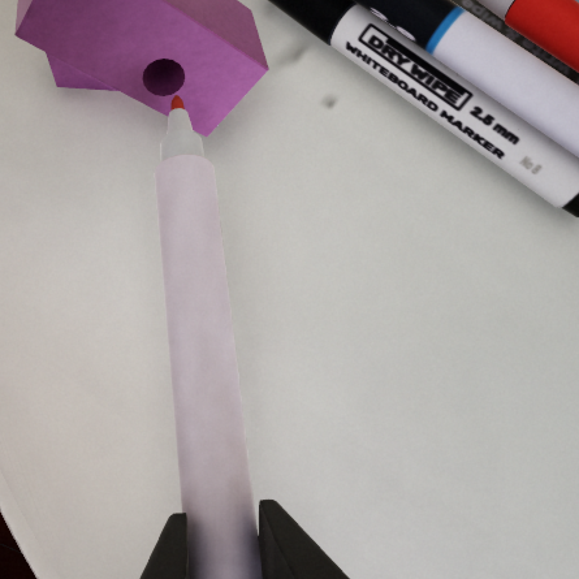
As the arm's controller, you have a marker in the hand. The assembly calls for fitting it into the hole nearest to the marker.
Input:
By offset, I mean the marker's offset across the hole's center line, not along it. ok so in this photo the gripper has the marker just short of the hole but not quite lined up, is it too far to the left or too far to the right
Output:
too far to the right
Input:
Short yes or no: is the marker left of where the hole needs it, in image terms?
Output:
No
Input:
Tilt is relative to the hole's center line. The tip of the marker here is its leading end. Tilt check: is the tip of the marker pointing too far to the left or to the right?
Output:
right
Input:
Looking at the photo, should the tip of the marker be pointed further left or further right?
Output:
It should be pointed further left.
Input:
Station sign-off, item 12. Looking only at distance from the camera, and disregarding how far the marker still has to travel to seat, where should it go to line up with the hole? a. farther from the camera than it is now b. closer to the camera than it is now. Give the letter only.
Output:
a
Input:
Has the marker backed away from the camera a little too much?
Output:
No
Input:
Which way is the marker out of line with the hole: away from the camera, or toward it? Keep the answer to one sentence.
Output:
It is out of line toward the camera.
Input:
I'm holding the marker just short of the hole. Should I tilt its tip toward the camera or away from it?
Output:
Away from the camera.
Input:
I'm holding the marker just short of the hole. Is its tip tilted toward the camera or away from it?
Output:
Toward the camera.
